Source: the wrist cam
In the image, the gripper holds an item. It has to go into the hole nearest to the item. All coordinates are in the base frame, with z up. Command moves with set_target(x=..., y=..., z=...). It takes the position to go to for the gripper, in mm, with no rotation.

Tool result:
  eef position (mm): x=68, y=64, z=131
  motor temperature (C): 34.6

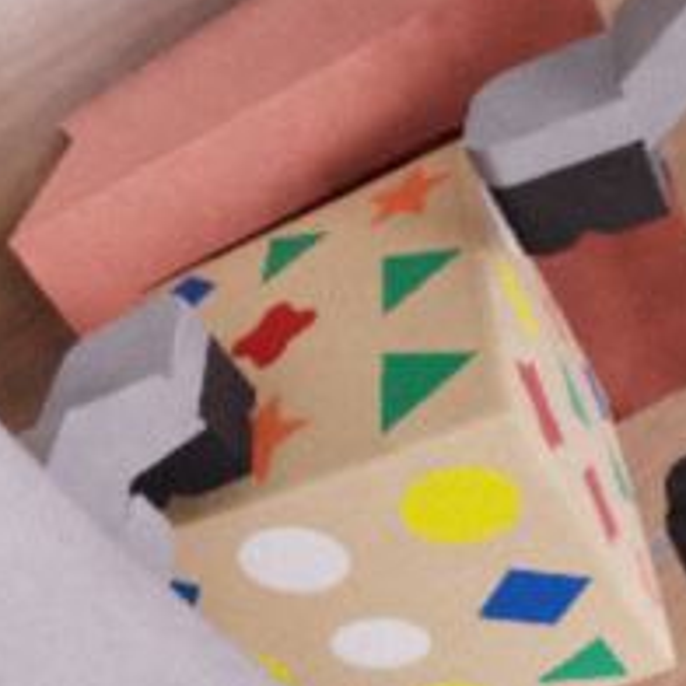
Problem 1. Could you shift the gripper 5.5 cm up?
set_target(x=68, y=64, z=186)

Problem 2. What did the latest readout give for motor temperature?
34.6 C
